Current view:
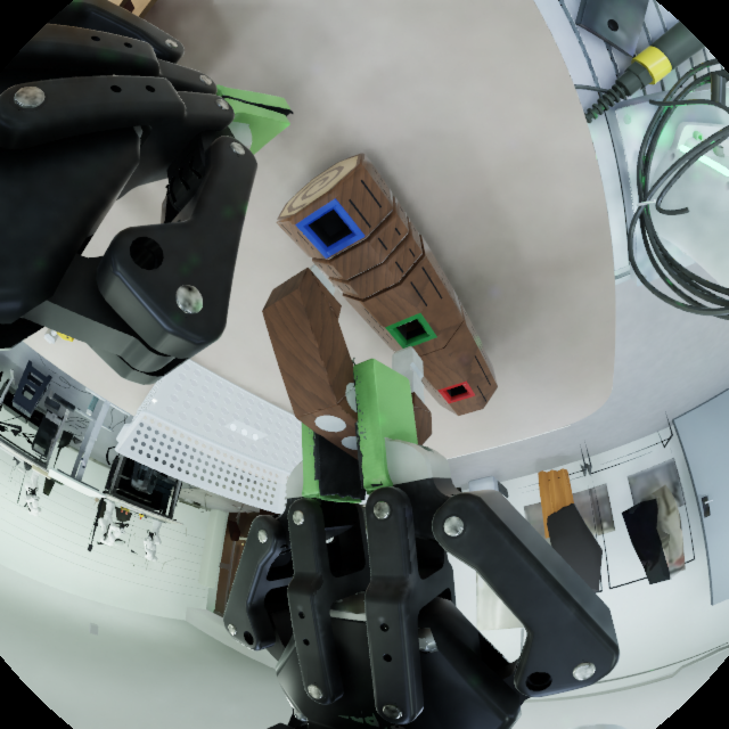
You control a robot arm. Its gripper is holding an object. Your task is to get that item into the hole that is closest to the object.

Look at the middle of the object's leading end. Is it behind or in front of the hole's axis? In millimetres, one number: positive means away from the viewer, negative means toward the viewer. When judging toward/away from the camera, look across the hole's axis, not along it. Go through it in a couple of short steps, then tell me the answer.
Leading end at (407, 353), hole at (411, 332)
Gap along the axis ≈ 10.5 mm
Pushed straight in, it lands at (406, 338)
Its miss has a component of 6.2 px away from the viewer
Scale that way ≈ 1.26 px/mm
Offset = 6.2 / 1.26 = 4.9 mm
Answer: +4.9

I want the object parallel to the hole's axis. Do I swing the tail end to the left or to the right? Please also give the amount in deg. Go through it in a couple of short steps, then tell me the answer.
Leading end at (407, 353)
10 mm back along its center line: (407, 367)
If it were straight, that would be at (408, 368)
The difference has a component of 0.6 px to the left
At about 1.98 px/mm, that's 0.6 / 1.98 = 0.3 mm
Its tail end leans asin(0.3 / 10) = 2° that way, so its leading end points to the right
Answer: Right, 2°

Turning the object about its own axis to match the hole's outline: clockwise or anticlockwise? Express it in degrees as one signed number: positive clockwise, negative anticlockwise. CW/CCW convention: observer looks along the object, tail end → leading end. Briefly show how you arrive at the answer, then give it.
Across its leading end, its midline runs from (399, 356) to (416, 350)
Matched to the hole, that would run from (399, 356) to (416, 350)
So it's rolled about 0°
Answer: 0
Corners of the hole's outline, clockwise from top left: (393, 329), (417, 319), (429, 335), (406, 344)
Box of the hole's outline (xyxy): [393, 319, 429, 344]
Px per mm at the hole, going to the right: 1.9
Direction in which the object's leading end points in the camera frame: [0.09, -0.74, 0.67]
